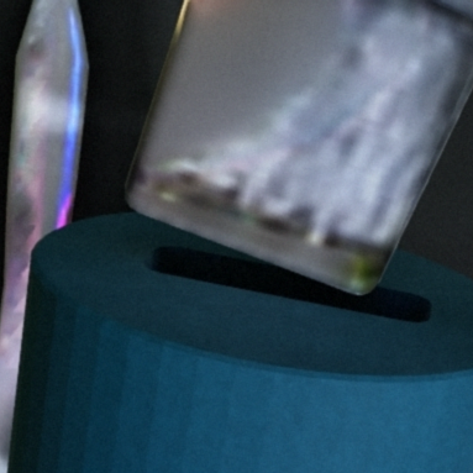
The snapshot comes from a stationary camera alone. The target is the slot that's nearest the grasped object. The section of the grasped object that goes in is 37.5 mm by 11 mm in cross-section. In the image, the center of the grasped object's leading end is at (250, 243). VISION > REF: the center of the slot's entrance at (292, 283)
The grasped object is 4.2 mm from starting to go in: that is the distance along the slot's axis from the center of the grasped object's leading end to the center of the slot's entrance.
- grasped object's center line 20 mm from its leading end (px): (296, 128)
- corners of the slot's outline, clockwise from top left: (160, 242), (432, 297), (430, 325), (137, 268)

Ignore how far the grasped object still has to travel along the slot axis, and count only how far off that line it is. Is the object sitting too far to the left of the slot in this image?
Yes

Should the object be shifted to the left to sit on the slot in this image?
No

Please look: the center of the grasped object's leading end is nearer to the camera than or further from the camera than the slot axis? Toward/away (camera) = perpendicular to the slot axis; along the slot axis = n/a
further

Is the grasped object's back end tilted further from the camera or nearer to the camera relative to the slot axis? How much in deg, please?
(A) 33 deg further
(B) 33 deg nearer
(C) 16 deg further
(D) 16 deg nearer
D
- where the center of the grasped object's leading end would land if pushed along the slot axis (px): (246, 271)
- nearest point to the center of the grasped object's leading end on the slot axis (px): (297, 256)

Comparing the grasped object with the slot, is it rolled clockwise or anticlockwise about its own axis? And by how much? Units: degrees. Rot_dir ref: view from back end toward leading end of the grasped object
anticlockwise, 1 deg

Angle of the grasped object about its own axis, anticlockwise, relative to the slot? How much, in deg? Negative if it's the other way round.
1
